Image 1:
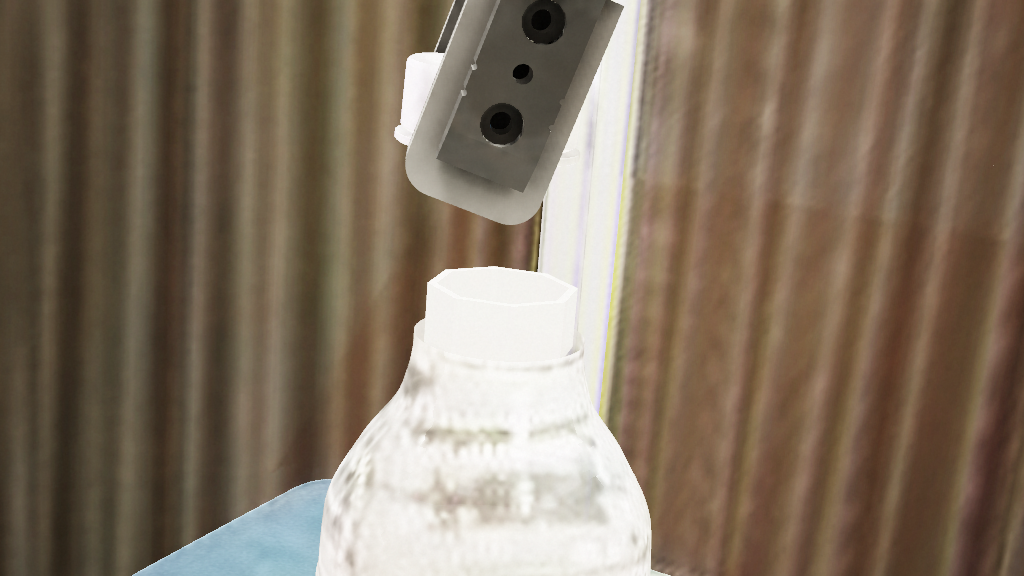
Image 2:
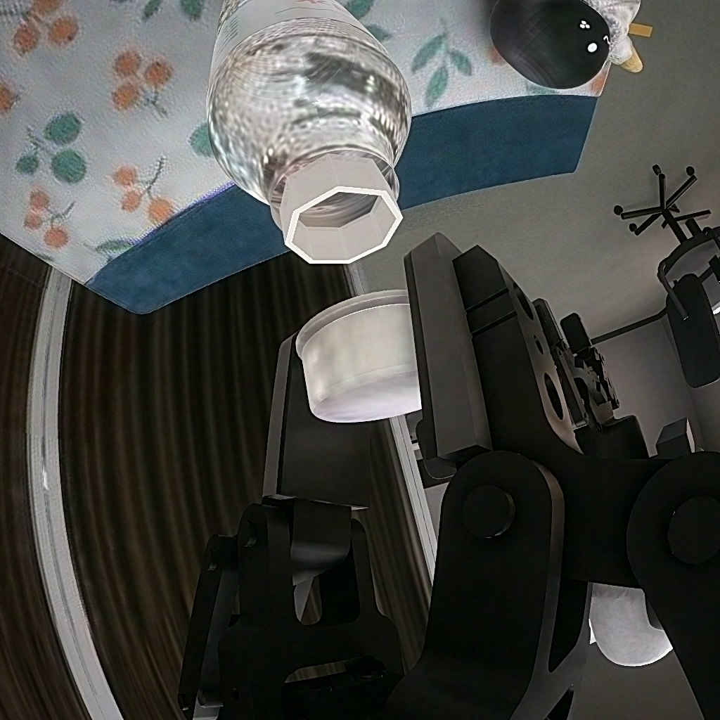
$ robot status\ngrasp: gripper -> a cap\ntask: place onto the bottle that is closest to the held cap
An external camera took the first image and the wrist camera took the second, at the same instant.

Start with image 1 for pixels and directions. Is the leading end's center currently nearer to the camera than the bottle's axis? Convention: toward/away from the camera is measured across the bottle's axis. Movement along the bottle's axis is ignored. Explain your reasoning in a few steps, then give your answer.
Image 1: leading end at (487, 148), bottle at (503, 285)
Image 2: leading end at (376, 333), bottle at (344, 229)
Let g be the gap along the axis, d the offset away from image 1's camera, and s the offset to the right in image 1
s ≈ -4.5 mm
In image 1 it looks 22.8 mm out along the axis: 0.96 g + 0.26 d = 22.8
In image 2 it looks 0.3 mm across the axis (right is positive): -0.85 d - 0.53 s = 0.3
Solving: g = 23.1 mm, d = 2.5 mm
So: no

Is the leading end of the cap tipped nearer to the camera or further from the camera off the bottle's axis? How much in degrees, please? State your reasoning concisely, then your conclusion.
If it were straight, the cap would be seen about 81° from end-on
It's seen about 82° from end-on
Its rear end leans 82 - 81 = 1° further from the camera, so its leading end points nearer to the camera
So: nearer, 1°

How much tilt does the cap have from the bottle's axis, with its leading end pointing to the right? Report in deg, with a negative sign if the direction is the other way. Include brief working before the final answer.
Leading end at (487, 148)
10 mm back along its center line: (494, 89)
If it were straight, that would be at (491, 88)
The difference has a component of 3.3 px to the right
At about 6.0 px/mm, that's 3.3 / 6.0 = 0.5 mm
Its rear end leans asin(0.5 / 10) = 3° that way, so its leading end points to the left
So: -3
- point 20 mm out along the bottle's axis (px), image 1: (512, 170)
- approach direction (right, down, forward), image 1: [-0.08, 0.96, 0.27]
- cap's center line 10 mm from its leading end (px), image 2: (387, 381)
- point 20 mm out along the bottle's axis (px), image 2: (367, 309)
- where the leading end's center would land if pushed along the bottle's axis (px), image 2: (349, 243)
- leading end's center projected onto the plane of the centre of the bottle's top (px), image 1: (477, 279)
